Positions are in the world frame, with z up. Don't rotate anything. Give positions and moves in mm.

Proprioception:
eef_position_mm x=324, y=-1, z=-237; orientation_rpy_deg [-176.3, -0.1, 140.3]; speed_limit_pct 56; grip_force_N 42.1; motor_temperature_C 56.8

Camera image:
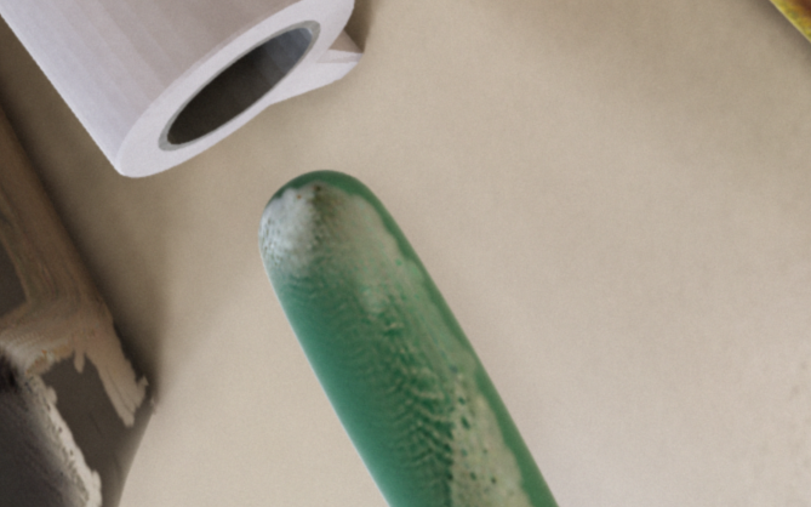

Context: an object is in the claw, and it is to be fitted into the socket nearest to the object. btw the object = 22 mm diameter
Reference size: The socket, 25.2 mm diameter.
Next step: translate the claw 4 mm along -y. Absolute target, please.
x=324, y=-5, z=-237
